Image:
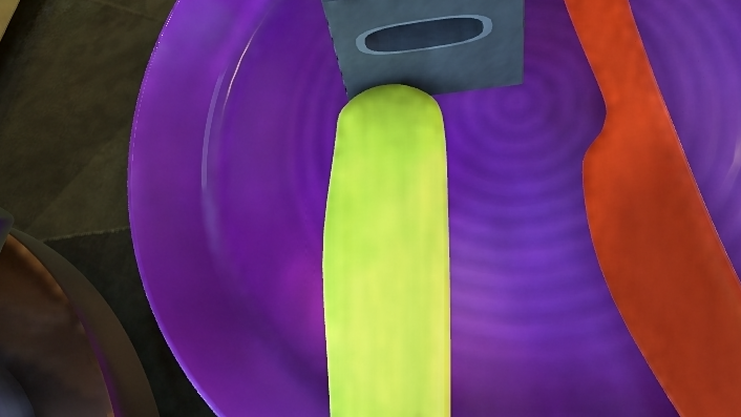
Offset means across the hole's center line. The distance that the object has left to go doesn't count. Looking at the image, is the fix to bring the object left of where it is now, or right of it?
The fix is to bring it right.
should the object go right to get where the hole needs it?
yes
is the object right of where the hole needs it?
no
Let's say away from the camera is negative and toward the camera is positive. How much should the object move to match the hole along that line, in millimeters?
+12 mm
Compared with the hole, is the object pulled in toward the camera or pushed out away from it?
Pushed out
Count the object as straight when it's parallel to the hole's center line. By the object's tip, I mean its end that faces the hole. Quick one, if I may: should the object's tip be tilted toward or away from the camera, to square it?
Toward
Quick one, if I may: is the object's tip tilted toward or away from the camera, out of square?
Away
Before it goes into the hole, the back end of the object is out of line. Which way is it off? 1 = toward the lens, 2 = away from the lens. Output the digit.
1
